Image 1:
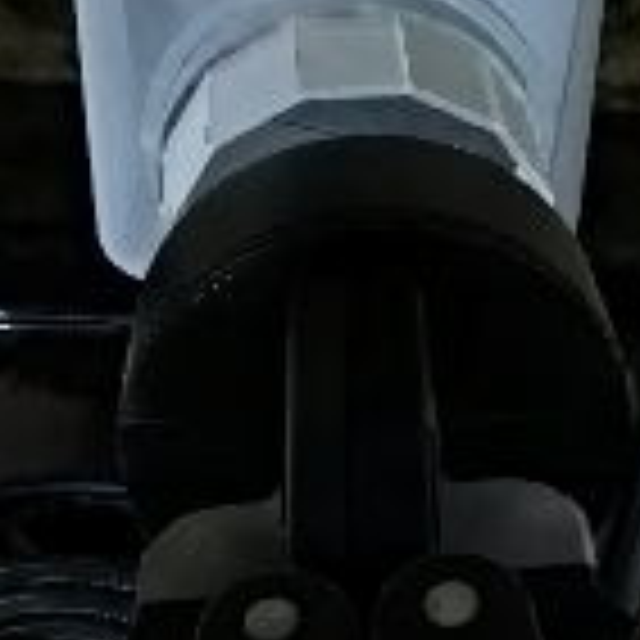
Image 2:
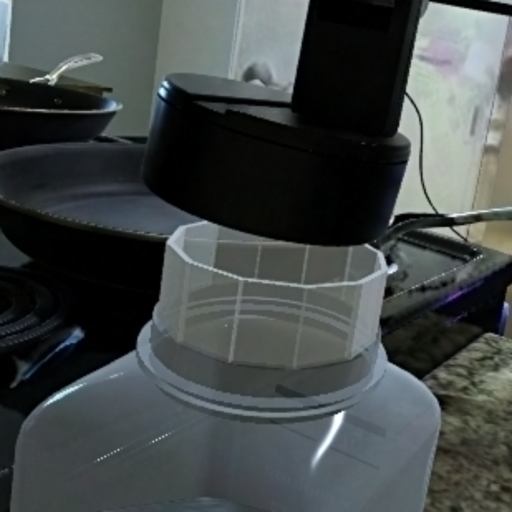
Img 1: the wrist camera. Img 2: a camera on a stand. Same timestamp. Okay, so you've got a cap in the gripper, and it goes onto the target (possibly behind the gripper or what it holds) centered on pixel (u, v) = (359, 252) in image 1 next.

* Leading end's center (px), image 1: (367, 338)
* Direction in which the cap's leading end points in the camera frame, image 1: [-0.04, -0.42, 0.91]
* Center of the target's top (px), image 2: (282, 247)
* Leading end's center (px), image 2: (269, 199)
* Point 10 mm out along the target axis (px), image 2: (288, 205)
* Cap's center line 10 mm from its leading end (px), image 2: (280, 157)
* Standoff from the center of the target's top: 10 mm
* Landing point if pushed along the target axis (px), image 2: (263, 242)
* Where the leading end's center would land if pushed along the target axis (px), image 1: (361, 283)
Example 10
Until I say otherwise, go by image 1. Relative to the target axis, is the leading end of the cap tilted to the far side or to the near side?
Far side
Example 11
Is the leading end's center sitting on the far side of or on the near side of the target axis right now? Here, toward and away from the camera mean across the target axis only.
Far side
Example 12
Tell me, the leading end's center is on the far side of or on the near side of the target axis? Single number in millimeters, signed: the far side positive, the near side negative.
+5
